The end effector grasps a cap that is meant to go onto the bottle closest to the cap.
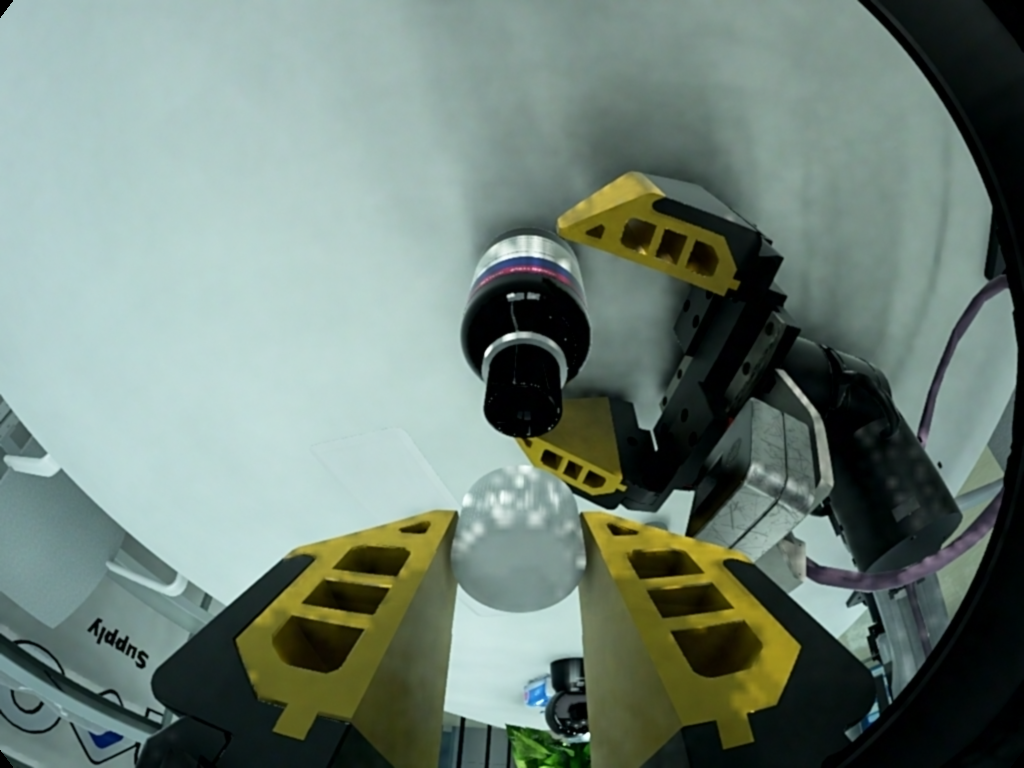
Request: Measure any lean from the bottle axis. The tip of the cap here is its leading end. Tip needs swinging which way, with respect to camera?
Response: Toward the camera.

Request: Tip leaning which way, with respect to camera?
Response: Away from the camera.

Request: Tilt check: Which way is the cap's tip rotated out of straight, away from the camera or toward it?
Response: The tip is rotated 24° away from the camera.
